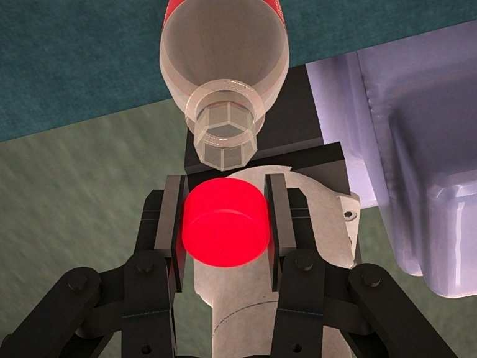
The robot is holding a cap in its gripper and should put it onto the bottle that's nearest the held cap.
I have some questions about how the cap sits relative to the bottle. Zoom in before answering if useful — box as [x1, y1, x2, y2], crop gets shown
[110, 80, 330, 300]
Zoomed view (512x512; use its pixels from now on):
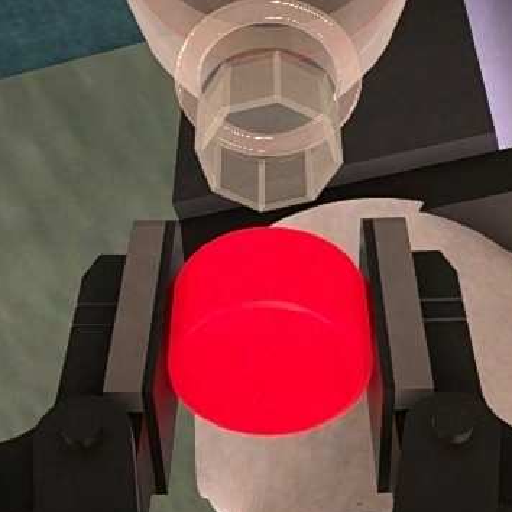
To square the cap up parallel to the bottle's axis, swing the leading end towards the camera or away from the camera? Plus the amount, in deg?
0 deg
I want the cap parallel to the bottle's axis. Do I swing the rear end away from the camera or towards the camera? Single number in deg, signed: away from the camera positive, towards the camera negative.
0
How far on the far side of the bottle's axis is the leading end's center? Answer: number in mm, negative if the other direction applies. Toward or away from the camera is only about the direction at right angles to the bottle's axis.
+9.3
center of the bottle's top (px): x=269, y=155
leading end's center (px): x=269, y=294
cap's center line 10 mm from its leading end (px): x=270, y=341
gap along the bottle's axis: 22.4 mm
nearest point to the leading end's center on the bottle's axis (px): x=268, y=248
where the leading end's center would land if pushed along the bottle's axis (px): x=270, y=199
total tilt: 1 deg
